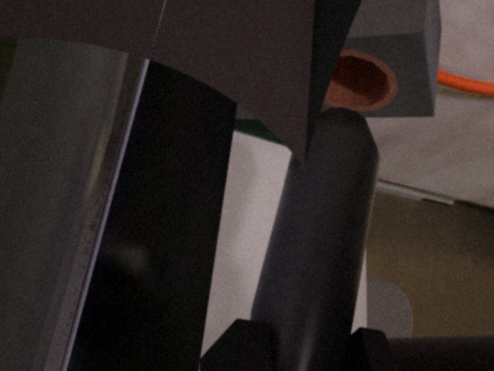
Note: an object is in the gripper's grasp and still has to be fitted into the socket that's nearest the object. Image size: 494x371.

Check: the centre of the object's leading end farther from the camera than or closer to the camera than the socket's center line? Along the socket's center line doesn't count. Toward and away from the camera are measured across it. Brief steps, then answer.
Leading end at [343, 121], socket at [351, 83]
Gap along the axis ≈ 19.9 mm
Pushed straight in, it lands at [354, 68]
Its miss has a component of 15.1 px closer to the camera
Scale that way ≈ 2.14 px/mm
Offset = 15.1 / 2.14 = 7.1 mm
Final answer: closer
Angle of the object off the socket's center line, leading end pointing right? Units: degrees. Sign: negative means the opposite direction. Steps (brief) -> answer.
Leading end at [343, 121]
50 mm back along its center line: [303, 304]
If it were straight, that would be at [304, 303]
The difference has a component of 0.8 px left
At about 4.46 px/mm, that's 0.8 / 4.46 = 0.2 mm
Its back end leans asin(0.2 / 50) = 0° that way
Final answer: 0
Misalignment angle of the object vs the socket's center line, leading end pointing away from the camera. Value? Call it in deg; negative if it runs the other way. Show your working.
If it were straight, the object would be seen about 55° from end-on
It's seen about 57° from end-on
Its back end leans 57 - 55 = 2° farther from the camera, so its leading end points closer to the camera
Final answer: -2
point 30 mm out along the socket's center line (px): [333, 164]
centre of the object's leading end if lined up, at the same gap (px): [340, 135]
